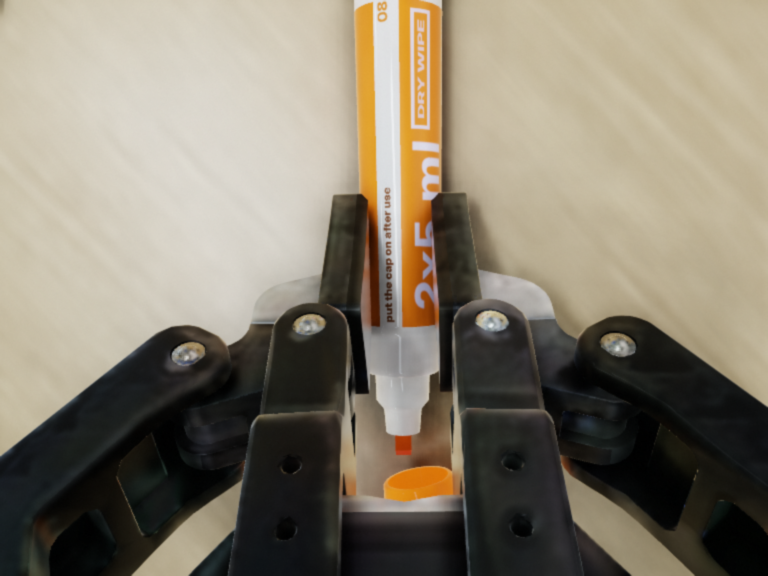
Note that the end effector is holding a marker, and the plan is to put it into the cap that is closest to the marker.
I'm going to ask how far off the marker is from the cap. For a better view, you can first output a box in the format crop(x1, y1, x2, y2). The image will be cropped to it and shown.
crop(290, 320, 510, 540)
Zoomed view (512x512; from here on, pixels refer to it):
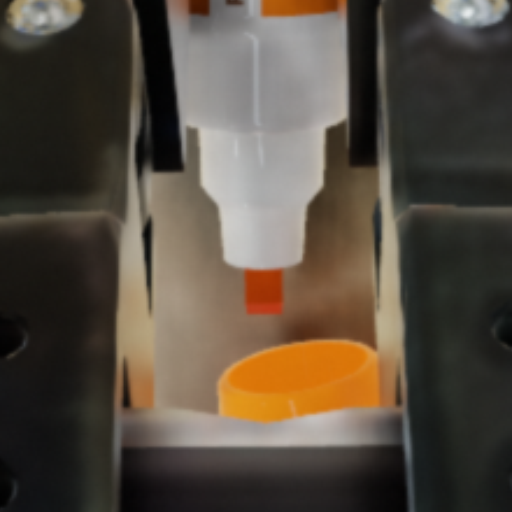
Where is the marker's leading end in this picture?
(263, 319)
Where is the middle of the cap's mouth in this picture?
(297, 367)
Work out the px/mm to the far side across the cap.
3.5
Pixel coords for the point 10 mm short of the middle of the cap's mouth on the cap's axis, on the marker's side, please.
(278, 260)
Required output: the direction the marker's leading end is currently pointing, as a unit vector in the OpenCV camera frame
[0.01, 1.00, 0.07]
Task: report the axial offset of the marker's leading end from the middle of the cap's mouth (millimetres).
4 mm
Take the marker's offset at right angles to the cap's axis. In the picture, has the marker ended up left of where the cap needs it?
Yes
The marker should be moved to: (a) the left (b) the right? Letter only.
b
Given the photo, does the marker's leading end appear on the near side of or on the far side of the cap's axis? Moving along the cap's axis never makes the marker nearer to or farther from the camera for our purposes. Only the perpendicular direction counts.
Far side
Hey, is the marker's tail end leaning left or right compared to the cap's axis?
Right
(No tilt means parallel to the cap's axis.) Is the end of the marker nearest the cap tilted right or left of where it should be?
left
